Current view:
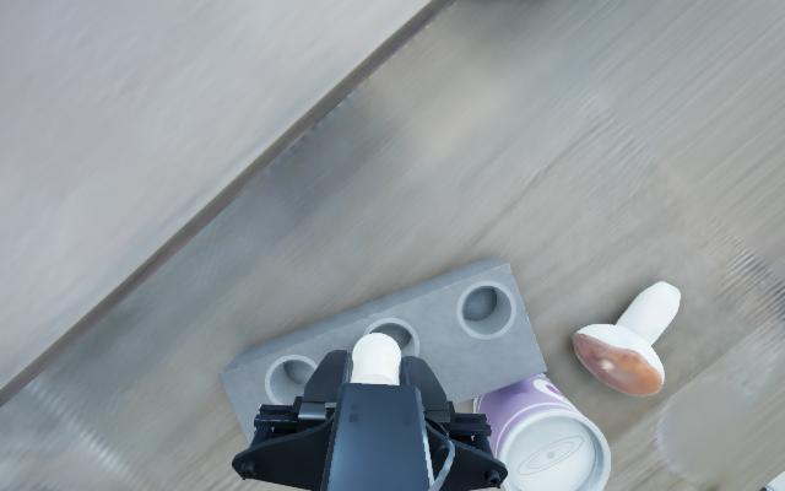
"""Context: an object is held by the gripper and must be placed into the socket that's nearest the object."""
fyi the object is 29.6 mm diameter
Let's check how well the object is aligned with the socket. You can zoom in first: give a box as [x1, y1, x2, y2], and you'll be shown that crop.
[310, 270, 440, 400]
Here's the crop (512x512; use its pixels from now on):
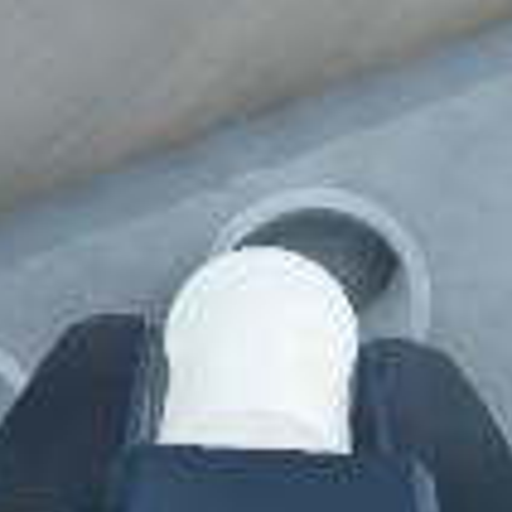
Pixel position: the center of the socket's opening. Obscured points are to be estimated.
[314, 303]
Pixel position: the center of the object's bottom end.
[261, 336]
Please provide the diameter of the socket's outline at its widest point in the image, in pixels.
196 px
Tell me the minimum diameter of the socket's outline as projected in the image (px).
189 px
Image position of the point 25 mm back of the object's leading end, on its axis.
[255, 420]
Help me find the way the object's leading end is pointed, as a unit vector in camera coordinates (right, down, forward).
[-0.01, -0.15, 0.99]
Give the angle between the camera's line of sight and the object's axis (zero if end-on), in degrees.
26°
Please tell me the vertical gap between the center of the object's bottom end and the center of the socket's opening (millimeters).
1.4 mm
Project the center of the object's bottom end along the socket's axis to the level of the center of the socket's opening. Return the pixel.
[261, 333]
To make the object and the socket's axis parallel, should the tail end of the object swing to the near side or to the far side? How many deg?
near side, 4°
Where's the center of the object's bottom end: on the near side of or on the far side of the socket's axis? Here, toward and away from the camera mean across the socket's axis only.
far side
